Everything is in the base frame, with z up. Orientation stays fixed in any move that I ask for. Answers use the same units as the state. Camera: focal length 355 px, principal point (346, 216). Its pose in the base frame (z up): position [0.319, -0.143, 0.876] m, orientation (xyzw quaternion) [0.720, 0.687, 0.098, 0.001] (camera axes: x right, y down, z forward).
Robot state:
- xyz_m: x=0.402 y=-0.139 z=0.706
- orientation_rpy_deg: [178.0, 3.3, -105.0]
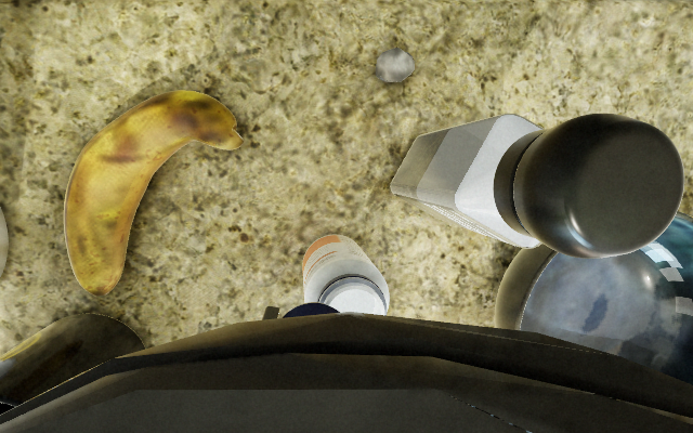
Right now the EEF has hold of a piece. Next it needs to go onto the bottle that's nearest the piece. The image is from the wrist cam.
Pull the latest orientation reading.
[178.0, 3.3, -105.0]
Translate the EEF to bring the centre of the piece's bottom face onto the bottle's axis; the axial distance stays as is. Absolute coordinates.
x=0.397 y=-0.117 z=0.706
